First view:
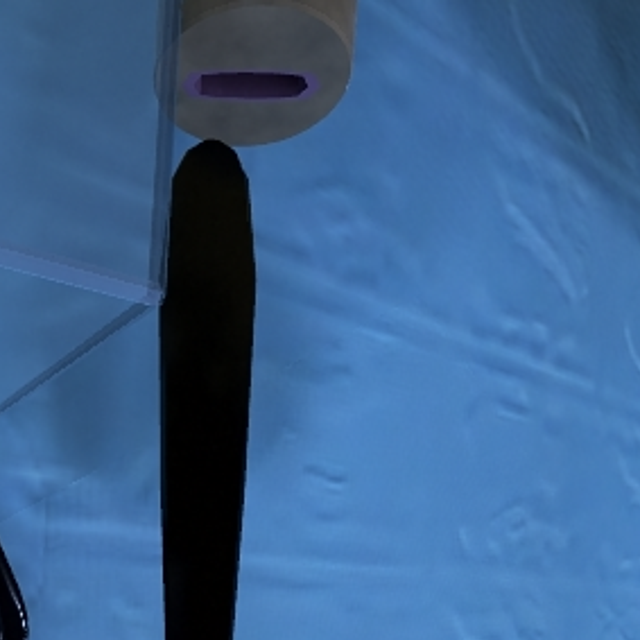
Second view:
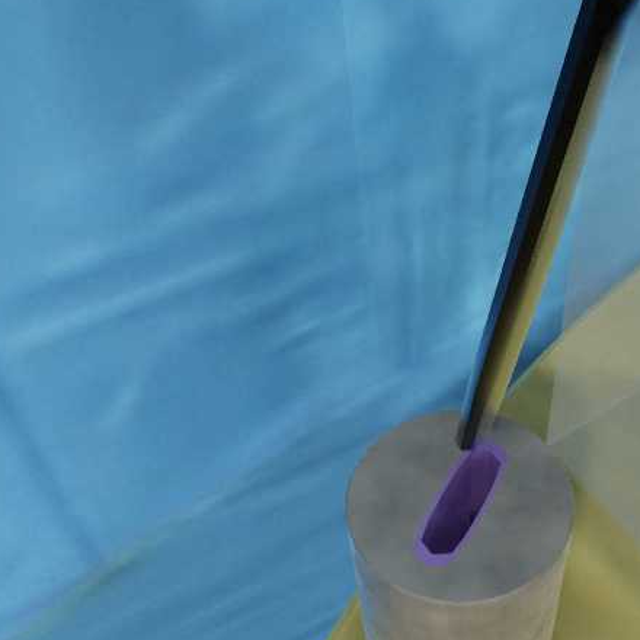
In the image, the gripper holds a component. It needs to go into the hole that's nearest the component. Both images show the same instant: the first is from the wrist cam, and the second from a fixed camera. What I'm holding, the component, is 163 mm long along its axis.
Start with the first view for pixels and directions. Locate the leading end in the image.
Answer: [211, 146]
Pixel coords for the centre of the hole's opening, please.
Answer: [250, 85]
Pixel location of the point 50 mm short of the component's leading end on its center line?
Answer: [194, 485]
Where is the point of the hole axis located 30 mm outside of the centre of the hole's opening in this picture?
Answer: [238, 305]
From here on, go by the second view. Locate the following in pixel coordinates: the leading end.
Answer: [474, 433]
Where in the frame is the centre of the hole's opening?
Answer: [461, 501]
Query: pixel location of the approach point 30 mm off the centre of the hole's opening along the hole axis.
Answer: [464, 351]
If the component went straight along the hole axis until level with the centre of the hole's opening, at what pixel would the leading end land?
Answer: [473, 467]
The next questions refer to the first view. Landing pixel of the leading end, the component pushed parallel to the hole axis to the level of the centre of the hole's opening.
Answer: [214, 89]
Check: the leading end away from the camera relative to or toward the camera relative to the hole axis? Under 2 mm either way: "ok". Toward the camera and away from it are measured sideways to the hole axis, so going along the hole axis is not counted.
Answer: ok
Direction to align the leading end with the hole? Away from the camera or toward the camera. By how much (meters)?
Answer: 0.000 m
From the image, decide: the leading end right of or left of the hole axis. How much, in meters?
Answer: left, 0.005 m
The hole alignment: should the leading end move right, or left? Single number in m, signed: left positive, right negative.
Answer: -0.005
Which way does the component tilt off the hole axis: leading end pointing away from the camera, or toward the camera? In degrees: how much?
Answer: away, 8.8 degrees
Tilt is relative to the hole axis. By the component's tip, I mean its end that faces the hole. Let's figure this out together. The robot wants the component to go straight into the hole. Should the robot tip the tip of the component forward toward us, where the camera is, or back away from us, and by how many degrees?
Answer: Forward toward us, 8.8 degrees.
